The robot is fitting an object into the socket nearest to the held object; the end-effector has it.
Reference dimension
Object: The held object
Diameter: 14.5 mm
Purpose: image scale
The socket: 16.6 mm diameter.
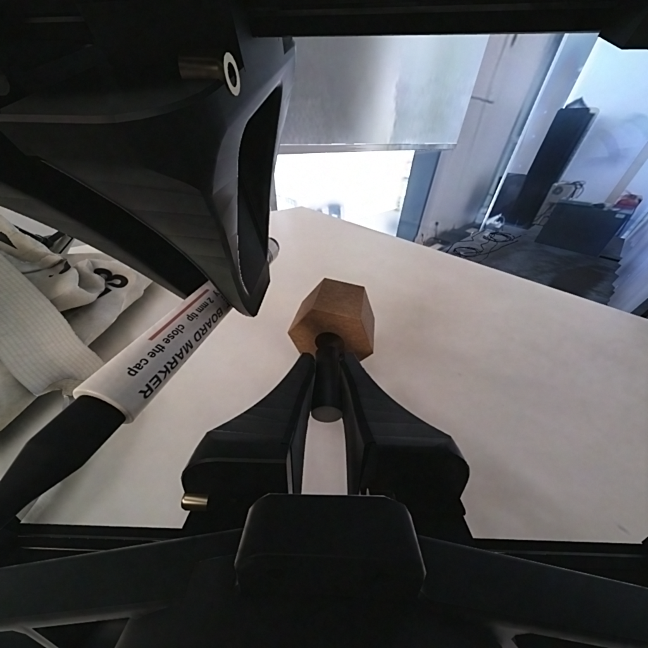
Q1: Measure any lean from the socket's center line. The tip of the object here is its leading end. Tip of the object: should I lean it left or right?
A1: Right.

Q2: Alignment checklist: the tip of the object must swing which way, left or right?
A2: right

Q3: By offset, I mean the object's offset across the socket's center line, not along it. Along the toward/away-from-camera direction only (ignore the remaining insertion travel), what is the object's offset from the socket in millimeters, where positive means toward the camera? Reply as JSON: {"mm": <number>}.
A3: {"mm": -5.5}
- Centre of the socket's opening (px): [329, 343]
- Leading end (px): [328, 354]
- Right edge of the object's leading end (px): [341, 356]
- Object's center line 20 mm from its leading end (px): [327, 385]
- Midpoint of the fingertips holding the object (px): [327, 367]
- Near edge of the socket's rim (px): [332, 332]
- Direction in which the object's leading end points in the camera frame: [0.03, -0.64, 0.77]
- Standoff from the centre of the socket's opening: 3.1 mm
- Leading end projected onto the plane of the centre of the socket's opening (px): [329, 350]
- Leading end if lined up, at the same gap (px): [328, 347]
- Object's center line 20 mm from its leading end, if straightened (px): [320, 384]
